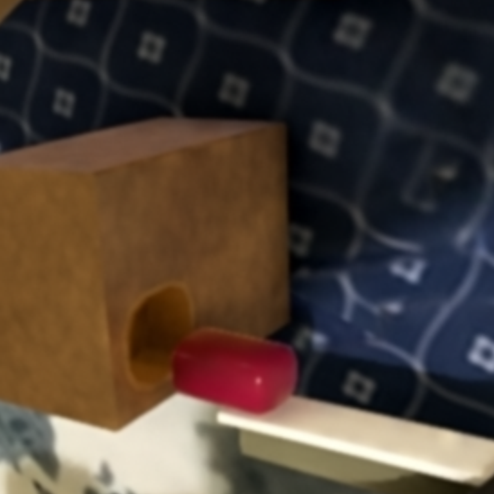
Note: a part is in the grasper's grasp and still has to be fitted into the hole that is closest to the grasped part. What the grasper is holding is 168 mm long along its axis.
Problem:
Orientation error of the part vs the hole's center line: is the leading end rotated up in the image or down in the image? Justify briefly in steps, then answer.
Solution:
Leading end at [188, 358]
50 mm back along its center line: [441, 424]
If it were straight, that would be at [444, 407]
The difference has a component of 17.1 px down in the image
At about 6.15 px/mm, that's 17.1 / 6.15 = 2.8 mm
Its rear end leans asin(2.8 / 50) = 3° that way, so its leading end points up in the image
Answer: Up
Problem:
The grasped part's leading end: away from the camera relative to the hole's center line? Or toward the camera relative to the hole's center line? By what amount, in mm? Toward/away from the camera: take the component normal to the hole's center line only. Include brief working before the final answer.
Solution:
Leading end at [188, 358], hole at [160, 335]
Gap along the axis ≈ 4.1 mm
Pushed straight in, it lands at [170, 355]
Its miss has a component of 13.2 px away from the camera
Scale that way ≈ 3.07 px/mm
Offset = 13.2 / 3.07 = 4.3 mm
Answer: 4.3 mm away
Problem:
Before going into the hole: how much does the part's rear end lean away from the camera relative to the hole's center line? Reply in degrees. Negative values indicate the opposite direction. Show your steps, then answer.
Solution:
If it were straight, the part would be seen about 57° from end-on
It's seen about 58° from end-on
Its rear end leans 58 - 57 = 1° away from the camera, so its leading end points toward the camera
Answer: 1
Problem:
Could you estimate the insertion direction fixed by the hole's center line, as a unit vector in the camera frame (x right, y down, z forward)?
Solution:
[-0.91, -0.15, 0.37]
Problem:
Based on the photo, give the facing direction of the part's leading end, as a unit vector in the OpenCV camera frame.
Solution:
[-0.91, -0.21, 0.36]
